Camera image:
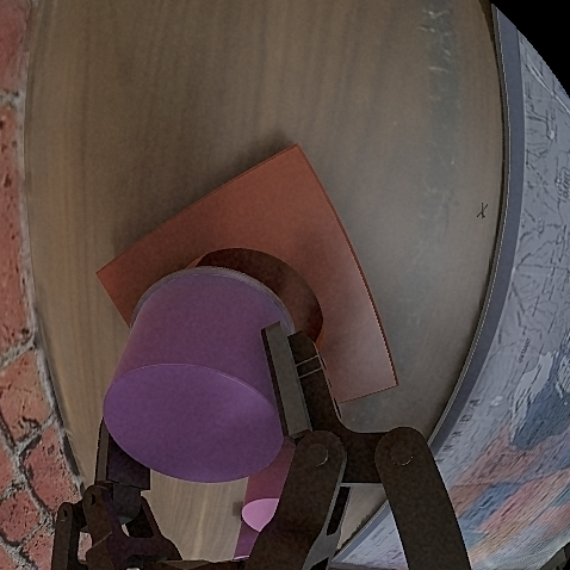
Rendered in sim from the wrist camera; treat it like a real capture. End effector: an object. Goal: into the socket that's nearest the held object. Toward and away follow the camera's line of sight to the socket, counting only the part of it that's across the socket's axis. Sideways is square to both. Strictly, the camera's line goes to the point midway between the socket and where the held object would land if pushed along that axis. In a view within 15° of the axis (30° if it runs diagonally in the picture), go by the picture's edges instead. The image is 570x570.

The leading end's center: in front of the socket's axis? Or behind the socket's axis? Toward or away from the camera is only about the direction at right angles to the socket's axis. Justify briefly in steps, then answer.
Leading end at (211, 345), socket at (240, 330)
Gap along the axis ≈ 13.3 mm
Pushed straight in, it lands at (220, 332)
Its miss has a component of 12.7 px away from the viewer
Scale that way ≈ 1.78 px/mm
Offset = 12.7 / 1.78 = 7.1 mm
=> behind

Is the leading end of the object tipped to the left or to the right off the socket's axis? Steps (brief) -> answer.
Leading end at (211, 345)
50 mm back along its center line: (190, 431)
If it were straight, that would be at (160, 417)
The difference has a component of 33.0 px to the right
At about 3.06 px/mm, that's 33.0 / 3.06 = 10.8 mm
Its rear end leans asin(10.8 / 50) = 12° that way, so its leading end points to the left
=> left

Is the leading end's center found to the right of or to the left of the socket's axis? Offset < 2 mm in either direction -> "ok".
left

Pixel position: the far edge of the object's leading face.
(180, 395)

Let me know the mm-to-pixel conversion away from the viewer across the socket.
1.8

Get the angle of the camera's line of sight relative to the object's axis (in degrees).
35

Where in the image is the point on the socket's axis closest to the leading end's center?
(233, 343)

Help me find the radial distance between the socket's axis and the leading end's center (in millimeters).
10.5
